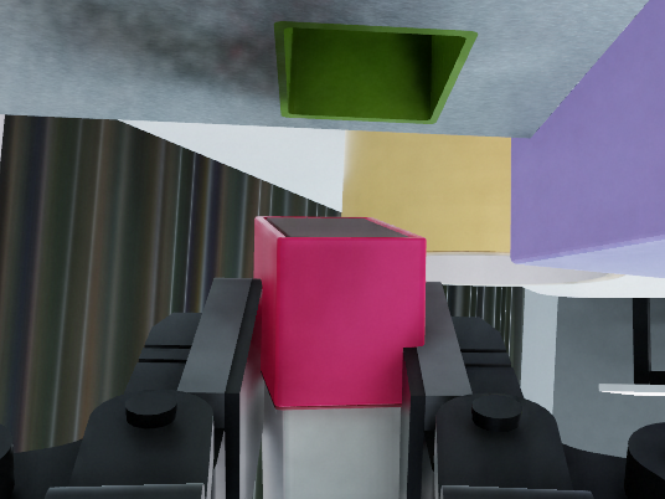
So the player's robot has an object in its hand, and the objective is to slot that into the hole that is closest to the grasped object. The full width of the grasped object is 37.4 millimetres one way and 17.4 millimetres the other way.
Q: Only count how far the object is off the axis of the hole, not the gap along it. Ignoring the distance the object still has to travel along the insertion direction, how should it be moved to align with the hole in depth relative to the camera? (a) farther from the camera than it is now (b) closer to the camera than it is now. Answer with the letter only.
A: b

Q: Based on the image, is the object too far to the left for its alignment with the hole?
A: Yes

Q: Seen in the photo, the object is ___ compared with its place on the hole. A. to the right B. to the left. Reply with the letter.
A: B

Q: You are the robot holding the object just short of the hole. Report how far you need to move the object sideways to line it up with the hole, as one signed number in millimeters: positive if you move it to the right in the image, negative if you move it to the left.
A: +3.9 mm

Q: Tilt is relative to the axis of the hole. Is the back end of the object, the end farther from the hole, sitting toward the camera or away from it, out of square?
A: Away from it

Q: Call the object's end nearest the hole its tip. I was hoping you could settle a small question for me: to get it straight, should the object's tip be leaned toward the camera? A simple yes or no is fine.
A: No
